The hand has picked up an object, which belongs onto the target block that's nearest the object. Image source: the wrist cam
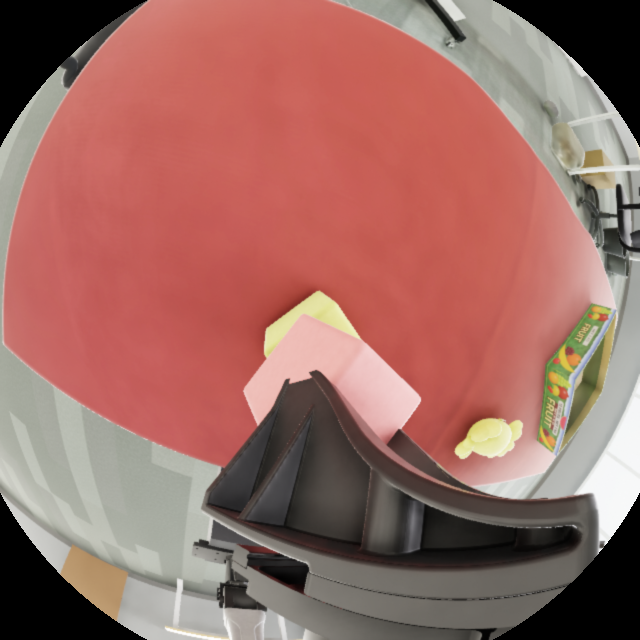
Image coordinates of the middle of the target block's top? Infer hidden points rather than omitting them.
(324, 360)
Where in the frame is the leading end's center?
(306, 375)
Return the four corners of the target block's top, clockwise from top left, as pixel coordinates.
(263, 353), (335, 301), (378, 365), (315, 410)
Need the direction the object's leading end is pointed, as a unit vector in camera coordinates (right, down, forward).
[-0.45, -0.21, 0.87]
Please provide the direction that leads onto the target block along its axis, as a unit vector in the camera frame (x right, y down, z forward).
[-0.18, -0.24, 0.95]
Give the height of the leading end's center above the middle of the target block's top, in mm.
12.3
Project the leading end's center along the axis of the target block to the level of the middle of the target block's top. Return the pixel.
(304, 368)
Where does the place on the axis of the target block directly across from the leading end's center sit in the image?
(328, 368)
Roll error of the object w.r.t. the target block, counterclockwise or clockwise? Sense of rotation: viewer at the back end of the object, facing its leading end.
Counterclockwise
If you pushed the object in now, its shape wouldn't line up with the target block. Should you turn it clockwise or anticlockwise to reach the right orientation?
Turn it clockwise.
